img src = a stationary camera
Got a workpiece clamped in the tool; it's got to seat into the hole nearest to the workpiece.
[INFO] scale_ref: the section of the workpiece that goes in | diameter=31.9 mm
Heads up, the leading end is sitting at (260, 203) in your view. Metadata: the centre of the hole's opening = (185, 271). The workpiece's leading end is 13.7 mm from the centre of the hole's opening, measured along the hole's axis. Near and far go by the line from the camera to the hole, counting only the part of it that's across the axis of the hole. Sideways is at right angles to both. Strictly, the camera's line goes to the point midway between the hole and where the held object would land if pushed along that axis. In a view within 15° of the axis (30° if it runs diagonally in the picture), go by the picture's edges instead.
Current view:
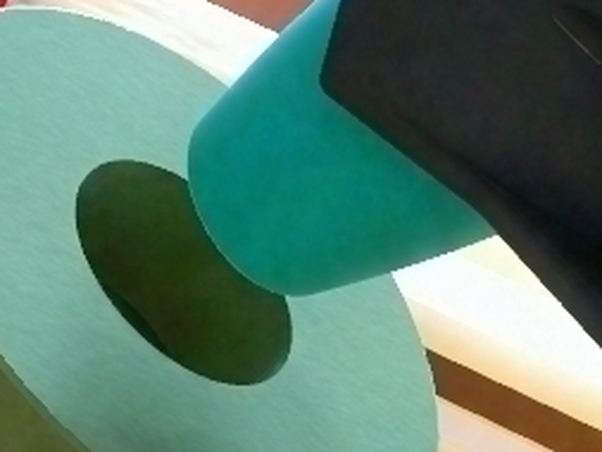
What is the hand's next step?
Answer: Tilt the workpiece's tail end 9 degrees toward the top of the picture and 6 degrees to the far side, pivoting on its leading end. Shift the workpiece 0.5 mm to the near side. Then slide it straight in.

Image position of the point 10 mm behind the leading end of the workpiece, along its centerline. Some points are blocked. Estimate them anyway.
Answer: (319, 167)

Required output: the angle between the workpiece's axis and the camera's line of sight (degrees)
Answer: 53

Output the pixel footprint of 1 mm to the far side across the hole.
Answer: 4.6

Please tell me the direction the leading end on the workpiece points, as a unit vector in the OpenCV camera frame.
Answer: [-0.68, 0.42, 0.60]

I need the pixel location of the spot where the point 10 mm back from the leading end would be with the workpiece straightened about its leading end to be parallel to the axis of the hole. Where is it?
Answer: (314, 153)

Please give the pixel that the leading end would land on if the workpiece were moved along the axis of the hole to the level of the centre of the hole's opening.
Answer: (188, 270)

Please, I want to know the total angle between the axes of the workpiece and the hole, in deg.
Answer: 11
